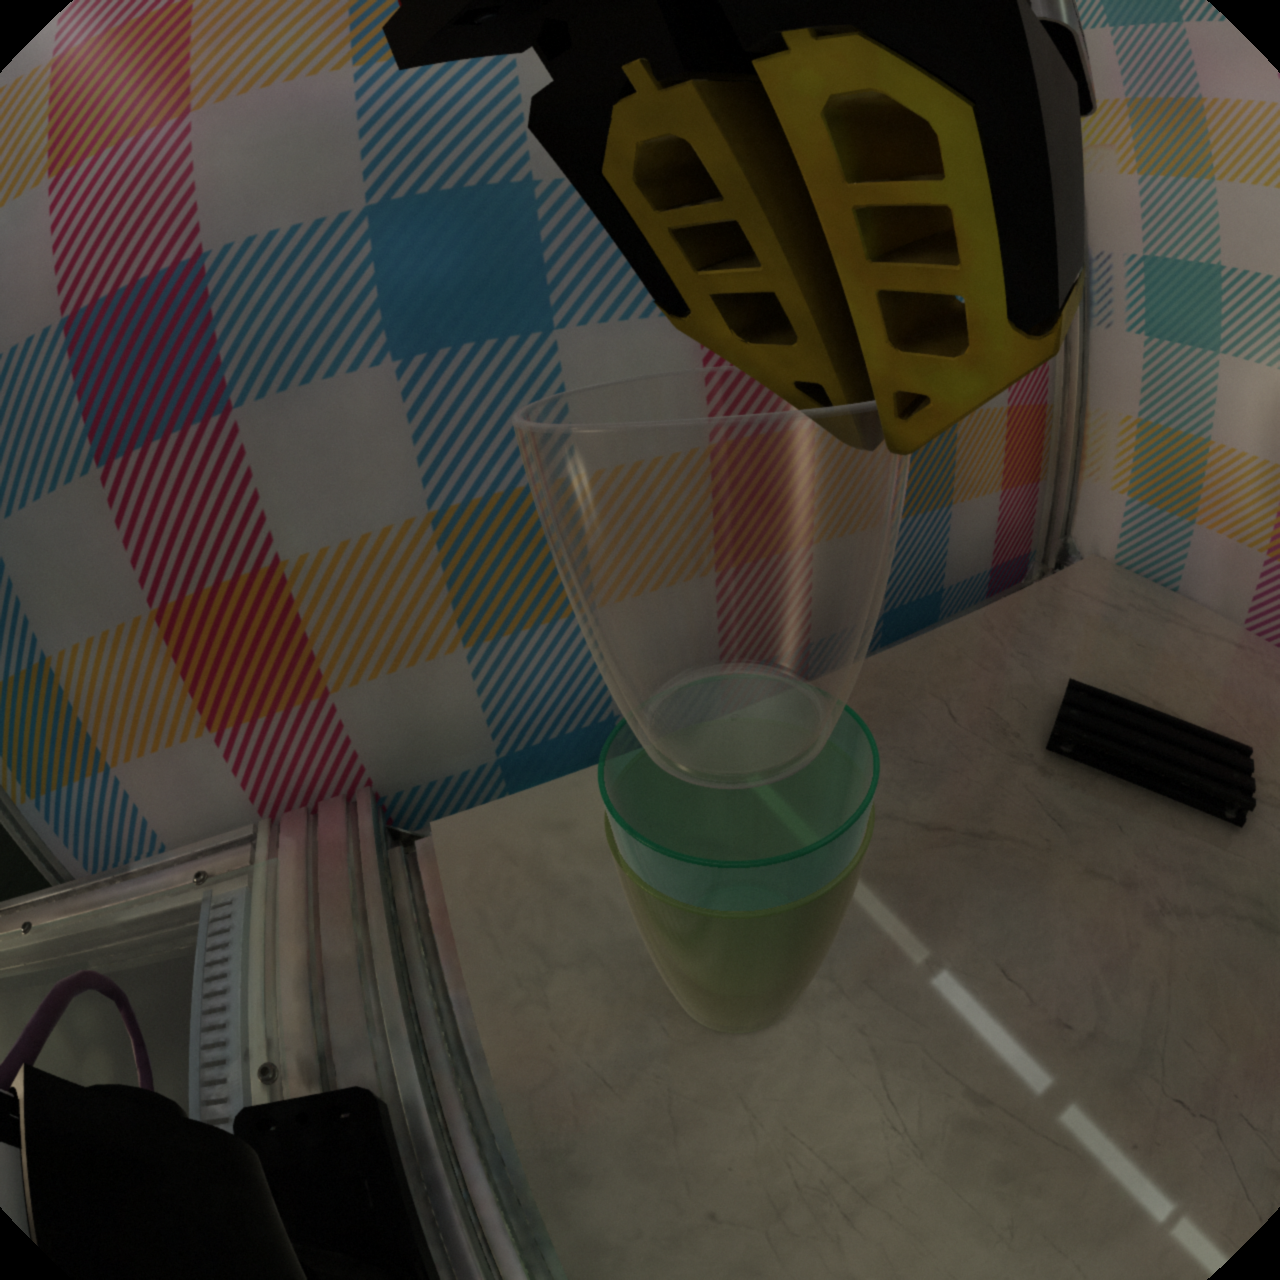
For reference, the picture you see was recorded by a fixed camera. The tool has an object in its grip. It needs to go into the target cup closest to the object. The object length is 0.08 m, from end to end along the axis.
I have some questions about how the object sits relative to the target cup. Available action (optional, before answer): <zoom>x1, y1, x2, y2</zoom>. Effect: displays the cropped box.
<zoom>270, 300, 1040, 1070</zoom>
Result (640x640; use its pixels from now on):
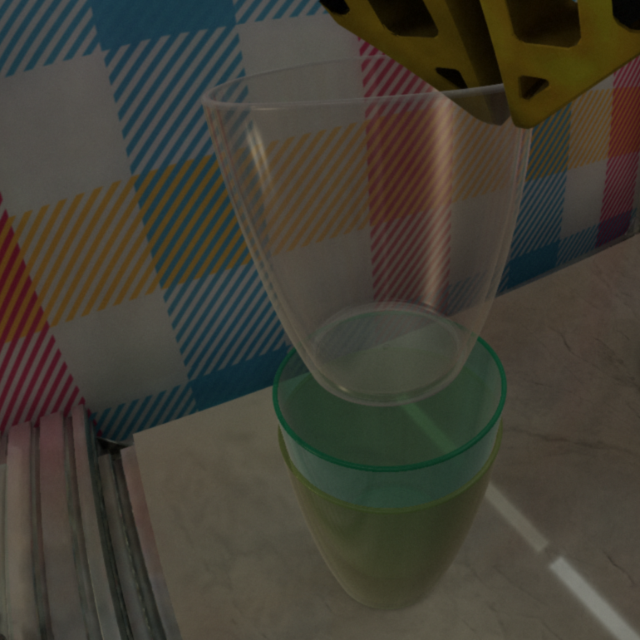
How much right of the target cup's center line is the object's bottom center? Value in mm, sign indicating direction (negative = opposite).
-1
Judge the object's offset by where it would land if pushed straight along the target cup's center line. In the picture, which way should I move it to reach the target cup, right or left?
right
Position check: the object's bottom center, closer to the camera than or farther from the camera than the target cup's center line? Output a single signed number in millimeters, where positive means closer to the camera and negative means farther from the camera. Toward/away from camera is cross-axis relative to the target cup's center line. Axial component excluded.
+5
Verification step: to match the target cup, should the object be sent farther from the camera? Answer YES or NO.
YES
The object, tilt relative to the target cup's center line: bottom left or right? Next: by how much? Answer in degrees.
0°
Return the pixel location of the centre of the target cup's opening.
(389, 377)
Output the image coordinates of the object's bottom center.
(386, 350)
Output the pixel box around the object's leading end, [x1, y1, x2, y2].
[307, 305, 466, 408]
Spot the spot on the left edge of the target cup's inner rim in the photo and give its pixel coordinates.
(277, 379)
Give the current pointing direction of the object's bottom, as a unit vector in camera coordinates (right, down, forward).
[0.13, 0.85, 0.51]
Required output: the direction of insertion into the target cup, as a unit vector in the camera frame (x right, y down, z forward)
[0.12, 0.85, 0.51]
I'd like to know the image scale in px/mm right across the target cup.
3.1
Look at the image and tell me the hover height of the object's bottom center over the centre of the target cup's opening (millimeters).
16 mm
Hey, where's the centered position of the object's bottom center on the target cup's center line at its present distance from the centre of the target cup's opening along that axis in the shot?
(388, 339)
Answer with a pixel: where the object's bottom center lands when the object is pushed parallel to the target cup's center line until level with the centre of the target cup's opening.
(387, 388)
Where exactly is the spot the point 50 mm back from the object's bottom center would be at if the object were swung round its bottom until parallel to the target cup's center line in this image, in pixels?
(378, 191)
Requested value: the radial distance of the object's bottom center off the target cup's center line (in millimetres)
5 mm
